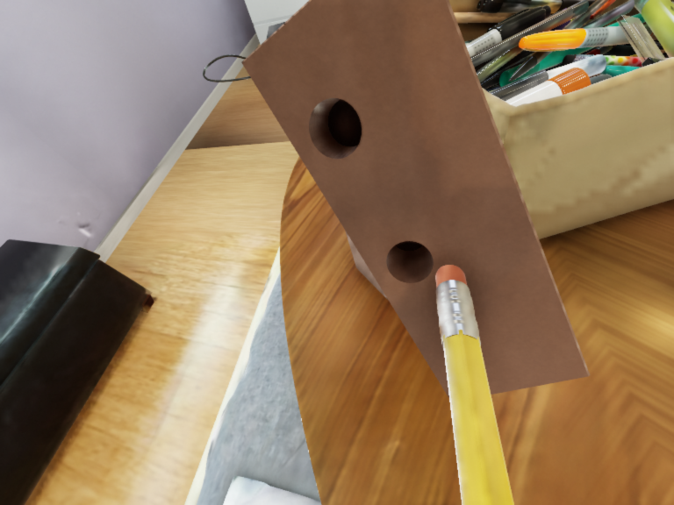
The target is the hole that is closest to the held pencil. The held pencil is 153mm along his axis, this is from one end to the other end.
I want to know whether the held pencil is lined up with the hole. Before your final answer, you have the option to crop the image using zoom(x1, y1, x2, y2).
zoom(310, 230, 550, 470)
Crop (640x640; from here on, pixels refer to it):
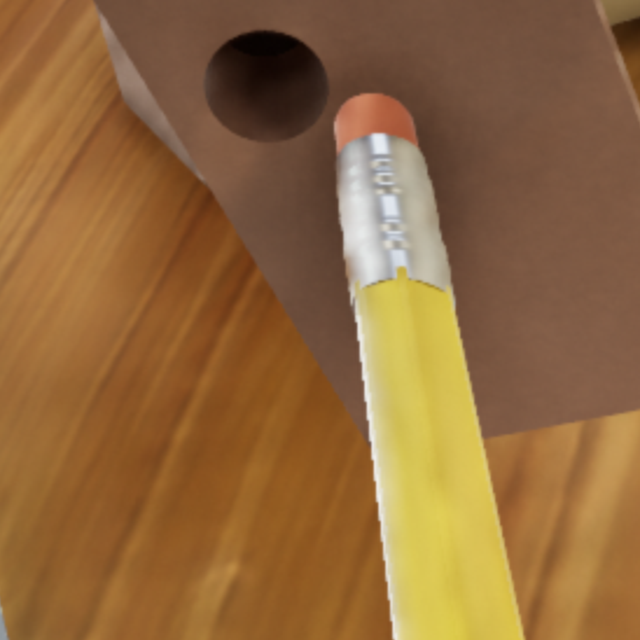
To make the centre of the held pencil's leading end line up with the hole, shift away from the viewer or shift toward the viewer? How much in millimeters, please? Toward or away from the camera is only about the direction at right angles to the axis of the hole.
0.9 mm away
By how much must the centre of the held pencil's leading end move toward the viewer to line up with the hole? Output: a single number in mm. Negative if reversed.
-0.9
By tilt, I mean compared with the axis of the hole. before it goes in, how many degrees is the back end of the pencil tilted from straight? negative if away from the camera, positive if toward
-17°
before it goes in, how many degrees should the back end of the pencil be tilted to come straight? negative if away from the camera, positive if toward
+17°
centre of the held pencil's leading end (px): (371, 114)
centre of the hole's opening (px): (265, 88)
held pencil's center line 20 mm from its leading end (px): (403, 319)
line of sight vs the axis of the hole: 29°
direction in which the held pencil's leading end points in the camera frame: [0.15, -0.70, 0.70]
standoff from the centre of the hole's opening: 8.9 mm
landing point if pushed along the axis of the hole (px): (359, 69)
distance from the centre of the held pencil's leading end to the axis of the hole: 9.5 mm
